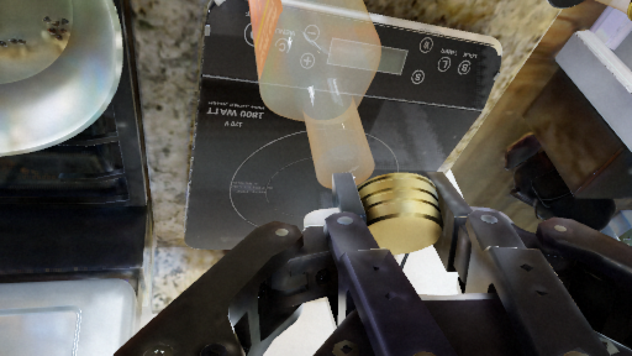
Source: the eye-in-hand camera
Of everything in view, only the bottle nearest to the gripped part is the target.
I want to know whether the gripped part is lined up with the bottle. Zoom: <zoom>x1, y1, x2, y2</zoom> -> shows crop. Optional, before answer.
<zoom>240, 70, 460, 290</zoom>
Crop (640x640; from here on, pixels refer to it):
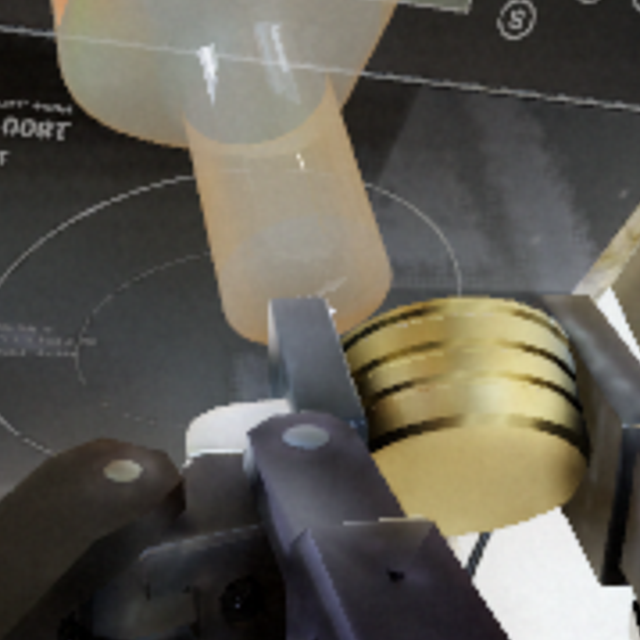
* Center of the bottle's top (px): (307, 293)
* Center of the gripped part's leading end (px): (444, 366)
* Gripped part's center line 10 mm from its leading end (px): (455, 436)
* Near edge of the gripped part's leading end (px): (429, 299)
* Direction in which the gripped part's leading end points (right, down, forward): [-0.03, -0.82, 0.57]
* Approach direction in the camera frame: [-0.16, -0.78, 0.61]
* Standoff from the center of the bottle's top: 23.4 mm
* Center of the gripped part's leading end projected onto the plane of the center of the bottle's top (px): (398, 229)
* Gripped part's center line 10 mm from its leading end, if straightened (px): (466, 432)
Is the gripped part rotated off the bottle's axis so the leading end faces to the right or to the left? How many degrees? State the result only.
Right, 8 degrees
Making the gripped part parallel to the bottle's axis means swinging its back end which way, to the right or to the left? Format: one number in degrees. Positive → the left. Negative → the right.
-8
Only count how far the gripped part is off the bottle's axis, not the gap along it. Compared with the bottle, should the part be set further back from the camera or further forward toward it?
Further back
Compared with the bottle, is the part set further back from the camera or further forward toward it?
Further forward
